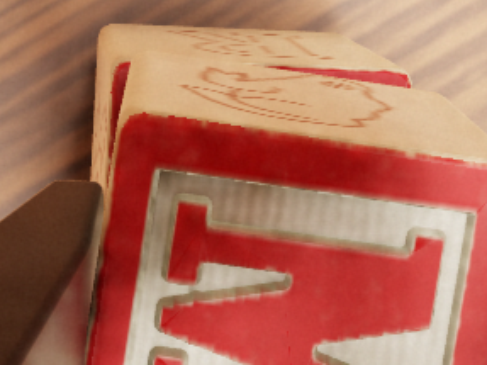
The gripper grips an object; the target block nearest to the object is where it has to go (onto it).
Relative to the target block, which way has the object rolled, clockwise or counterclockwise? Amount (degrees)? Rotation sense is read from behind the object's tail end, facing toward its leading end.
5° clockwise

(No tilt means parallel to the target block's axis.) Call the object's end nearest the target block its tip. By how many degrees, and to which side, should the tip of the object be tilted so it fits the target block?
6° to the left

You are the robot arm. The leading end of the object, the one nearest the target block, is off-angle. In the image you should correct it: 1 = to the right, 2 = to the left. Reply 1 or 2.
2

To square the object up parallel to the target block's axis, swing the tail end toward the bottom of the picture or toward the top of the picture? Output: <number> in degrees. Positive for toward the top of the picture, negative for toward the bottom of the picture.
0

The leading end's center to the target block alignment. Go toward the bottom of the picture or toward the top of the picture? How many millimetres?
0.2 mm down

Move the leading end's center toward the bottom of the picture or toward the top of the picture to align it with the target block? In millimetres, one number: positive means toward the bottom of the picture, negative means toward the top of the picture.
0.2

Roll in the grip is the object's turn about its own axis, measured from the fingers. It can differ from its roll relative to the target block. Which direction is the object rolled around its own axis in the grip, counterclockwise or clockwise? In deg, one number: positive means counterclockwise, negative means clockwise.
-6
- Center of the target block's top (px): x=256, y=215
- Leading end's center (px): x=267, y=226
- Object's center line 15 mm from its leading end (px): x=280, y=276
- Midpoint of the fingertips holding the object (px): x=255, y=247
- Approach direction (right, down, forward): [-0.13, -0.06, 0.99]
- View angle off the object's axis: 16°
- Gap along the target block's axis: 4.6 mm
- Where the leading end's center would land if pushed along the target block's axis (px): x=259, y=213
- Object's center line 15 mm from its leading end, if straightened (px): x=298, y=274
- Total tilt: 6°
